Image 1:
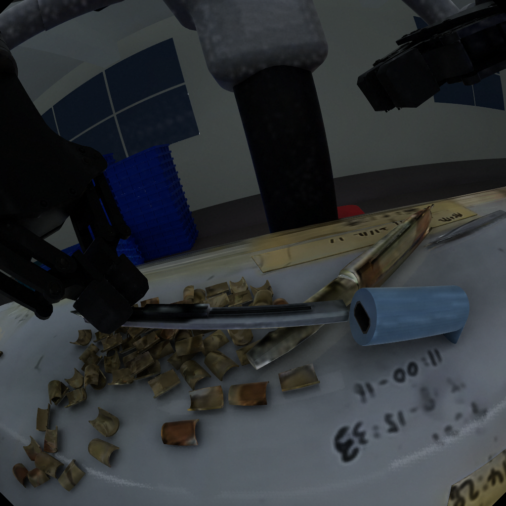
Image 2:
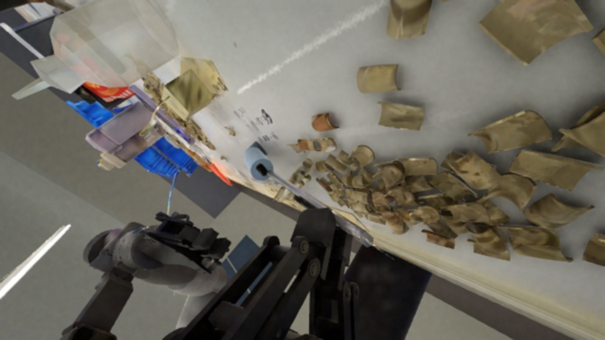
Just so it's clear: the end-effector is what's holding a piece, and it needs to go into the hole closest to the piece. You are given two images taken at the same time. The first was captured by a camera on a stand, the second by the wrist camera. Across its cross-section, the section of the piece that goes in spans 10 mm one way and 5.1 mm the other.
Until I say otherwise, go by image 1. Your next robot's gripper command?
Swing the piece's back end 4.2° toward the top of the picture and 7.8° toward the viewer, pivoting on its leading end. Turn it 7.5° clockwise, as seen from its back end. Move the piece 3 mm toward the bottom of the picture and 8 mm toward the viewer. Then push it straight in.

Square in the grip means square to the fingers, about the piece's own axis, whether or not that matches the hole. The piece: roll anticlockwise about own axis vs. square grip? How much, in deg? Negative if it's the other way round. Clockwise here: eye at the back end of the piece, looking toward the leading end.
+5.6

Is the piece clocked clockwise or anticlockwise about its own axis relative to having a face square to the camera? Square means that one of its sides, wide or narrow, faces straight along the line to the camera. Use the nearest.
Clockwise
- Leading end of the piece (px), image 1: (344, 310)
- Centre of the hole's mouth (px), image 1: (361, 316)
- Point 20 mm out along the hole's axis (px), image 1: (307, 318)
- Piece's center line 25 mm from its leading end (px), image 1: (278, 315)
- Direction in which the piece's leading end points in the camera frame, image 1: [1.00, -0.06, -0.06]
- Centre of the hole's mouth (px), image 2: (262, 169)
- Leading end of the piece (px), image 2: (271, 174)
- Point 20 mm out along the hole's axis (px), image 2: (267, 177)
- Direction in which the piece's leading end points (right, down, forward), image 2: [-0.51, -0.24, 0.83]
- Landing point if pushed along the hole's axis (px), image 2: (271, 173)
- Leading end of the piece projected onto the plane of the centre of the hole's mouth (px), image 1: (351, 310)
